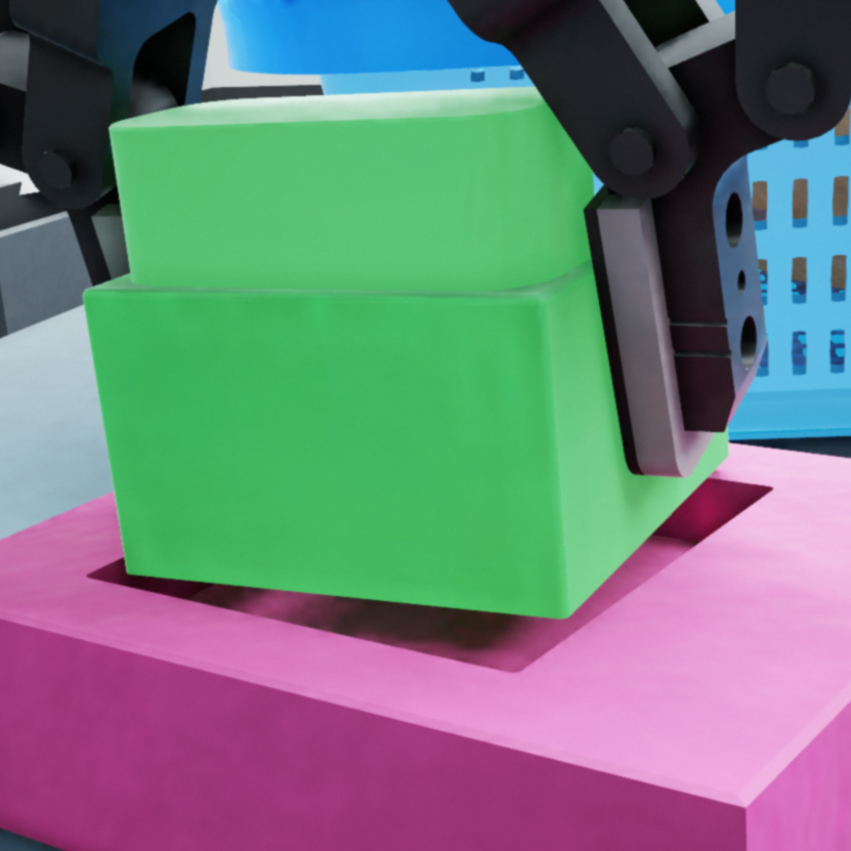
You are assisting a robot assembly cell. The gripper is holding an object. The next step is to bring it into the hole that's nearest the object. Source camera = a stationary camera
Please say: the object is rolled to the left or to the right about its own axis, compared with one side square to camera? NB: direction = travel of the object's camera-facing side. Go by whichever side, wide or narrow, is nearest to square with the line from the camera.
left
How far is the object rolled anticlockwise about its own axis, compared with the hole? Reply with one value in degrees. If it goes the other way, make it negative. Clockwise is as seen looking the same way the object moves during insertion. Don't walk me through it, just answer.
9
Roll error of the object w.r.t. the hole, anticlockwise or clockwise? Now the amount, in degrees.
anticlockwise, 9°
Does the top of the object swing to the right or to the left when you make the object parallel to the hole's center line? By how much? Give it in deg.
right, 1°
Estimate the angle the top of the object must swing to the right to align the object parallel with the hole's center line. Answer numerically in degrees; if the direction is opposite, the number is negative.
1
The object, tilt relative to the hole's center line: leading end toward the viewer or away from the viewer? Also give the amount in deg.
toward, 1°
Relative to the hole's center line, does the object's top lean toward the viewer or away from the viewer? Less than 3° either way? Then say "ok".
ok
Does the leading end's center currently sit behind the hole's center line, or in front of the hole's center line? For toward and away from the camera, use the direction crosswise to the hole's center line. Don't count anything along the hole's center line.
behind
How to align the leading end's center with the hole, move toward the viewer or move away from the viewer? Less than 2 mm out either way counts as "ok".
toward
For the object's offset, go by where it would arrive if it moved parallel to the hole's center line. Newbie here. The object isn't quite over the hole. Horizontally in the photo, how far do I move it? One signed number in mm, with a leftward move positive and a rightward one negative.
+0.6 mm
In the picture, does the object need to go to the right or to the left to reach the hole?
It needs to go to the left.
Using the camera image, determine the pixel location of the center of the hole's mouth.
[440, 530]
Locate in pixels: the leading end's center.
[443, 510]
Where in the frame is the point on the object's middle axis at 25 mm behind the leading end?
[425, 332]
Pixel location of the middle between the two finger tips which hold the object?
[439, 420]
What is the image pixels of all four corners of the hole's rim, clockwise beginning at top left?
[82, 576], [387, 432], [776, 487], [516, 674]
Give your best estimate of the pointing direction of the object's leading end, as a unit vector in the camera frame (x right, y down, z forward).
[0.09, 0.94, 0.32]
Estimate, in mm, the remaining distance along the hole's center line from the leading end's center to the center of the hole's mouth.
1.8 mm
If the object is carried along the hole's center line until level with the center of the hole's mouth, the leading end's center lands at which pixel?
[444, 523]
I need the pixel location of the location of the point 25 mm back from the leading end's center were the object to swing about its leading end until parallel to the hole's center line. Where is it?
[429, 332]
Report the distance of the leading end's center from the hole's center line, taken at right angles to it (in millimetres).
2.9 mm
